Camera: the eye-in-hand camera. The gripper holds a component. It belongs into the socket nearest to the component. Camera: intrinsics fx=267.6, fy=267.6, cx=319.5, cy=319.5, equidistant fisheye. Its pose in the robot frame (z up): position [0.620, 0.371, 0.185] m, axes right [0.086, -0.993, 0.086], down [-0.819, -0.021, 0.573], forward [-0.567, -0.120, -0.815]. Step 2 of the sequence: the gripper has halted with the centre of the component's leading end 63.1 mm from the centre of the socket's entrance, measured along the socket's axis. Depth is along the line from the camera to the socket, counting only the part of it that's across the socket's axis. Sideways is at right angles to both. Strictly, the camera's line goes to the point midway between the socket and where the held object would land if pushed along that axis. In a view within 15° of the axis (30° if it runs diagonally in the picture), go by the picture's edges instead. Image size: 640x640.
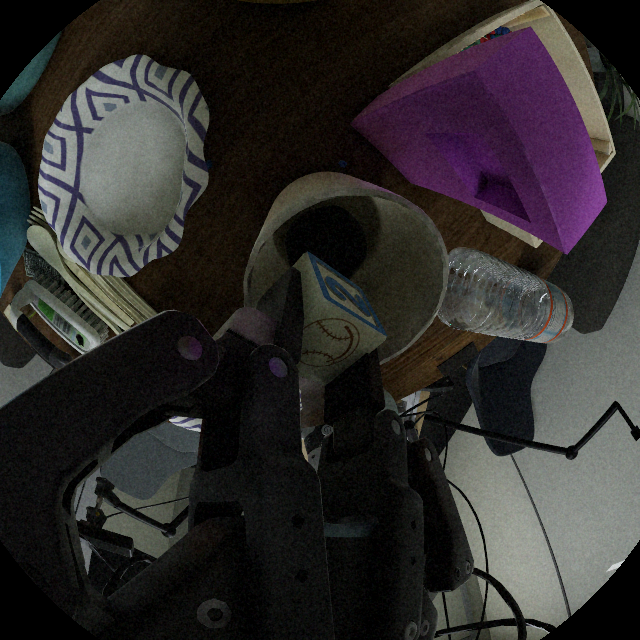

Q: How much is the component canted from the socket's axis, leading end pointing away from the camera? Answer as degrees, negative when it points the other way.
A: -1

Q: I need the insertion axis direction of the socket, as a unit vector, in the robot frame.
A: [0.81, -0.58, 0.00]

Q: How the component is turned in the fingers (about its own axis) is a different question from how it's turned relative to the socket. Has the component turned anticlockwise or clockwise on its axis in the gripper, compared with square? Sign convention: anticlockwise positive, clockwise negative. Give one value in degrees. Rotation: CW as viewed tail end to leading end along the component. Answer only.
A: -8

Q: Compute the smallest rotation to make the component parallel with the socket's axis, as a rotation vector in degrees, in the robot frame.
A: [0, 0, 0]

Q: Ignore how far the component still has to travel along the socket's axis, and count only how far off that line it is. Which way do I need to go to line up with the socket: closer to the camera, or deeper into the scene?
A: Deeper into the scene.

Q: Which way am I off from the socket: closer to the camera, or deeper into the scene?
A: Closer to the camera.

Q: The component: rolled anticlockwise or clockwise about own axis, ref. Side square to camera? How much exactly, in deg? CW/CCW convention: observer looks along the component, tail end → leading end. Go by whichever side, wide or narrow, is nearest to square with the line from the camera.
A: clockwise, 36°

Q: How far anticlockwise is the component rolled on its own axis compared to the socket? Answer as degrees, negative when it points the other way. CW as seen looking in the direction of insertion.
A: -8

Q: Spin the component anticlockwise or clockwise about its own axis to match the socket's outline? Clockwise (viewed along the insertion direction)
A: anticlockwise
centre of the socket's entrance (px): (477, 172)
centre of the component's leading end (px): (346, 292)
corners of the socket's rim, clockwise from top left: (424, 133), (479, 131), (531, 223), (474, 198)
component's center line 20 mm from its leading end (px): (309, 329)
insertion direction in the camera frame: [0.65, -0.65, -0.39]
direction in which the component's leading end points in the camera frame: [0.64, -0.65, -0.40]
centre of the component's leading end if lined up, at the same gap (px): (356, 294)
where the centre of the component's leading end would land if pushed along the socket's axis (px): (476, 160)
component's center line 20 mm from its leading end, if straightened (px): (309, 330)
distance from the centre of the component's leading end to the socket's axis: 7.5 mm
